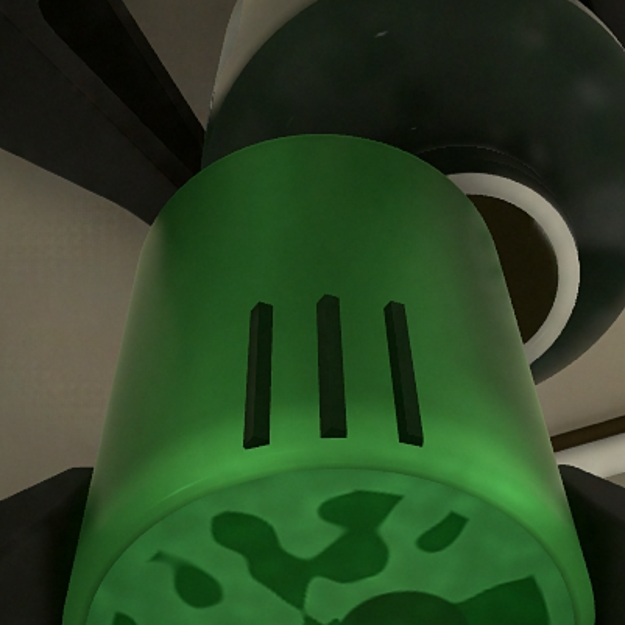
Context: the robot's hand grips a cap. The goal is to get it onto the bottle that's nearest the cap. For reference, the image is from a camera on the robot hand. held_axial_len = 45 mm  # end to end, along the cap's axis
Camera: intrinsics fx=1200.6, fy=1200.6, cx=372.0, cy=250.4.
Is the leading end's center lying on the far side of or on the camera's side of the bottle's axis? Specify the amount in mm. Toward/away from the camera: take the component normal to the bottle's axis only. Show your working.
Leading end at (319, 297), bottle at (466, 287)
Gap along the axis ≈ 7.3 mm
Pushed straight on, it lands at (317, 268)
Its miss has a component of 48.5 px towards the camera
Scale that way ≈ 8.53 px/mm
Offset = 48.5 / 8.53 = 5.7 mm
Final answer: Camera's side, 5.7 mm

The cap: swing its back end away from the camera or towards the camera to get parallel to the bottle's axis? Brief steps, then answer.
If it were straight, the cap would be seen about 24° from end-on
It's seen about 33° from end-on
Its back end leans 33 - 24 = 9° away from the camera, so its leading end points towards the camera
Final answer: Towards

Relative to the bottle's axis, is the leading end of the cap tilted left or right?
Right

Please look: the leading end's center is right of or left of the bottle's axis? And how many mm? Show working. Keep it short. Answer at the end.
Leading end at (319, 297), bottle at (466, 287)
Gap along the axis ≈ 7.3 mm
Pushed straight on, it lands at (317, 268)
Its miss has a component of 141.4 px left
Scale that way ≈ 9.34 px/mm
Offset = 141.4 / 9.34 = 15.1 mm
Final answer: Left, 15.1 mm

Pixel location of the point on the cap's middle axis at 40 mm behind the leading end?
(330, 599)

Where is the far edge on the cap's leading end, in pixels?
(355, 435)

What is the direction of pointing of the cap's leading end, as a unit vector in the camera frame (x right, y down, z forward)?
[-0.06, -0.51, 0.86]

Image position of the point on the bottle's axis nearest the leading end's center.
(476, 316)

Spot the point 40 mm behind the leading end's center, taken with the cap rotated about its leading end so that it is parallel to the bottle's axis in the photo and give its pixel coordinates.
(335, 534)
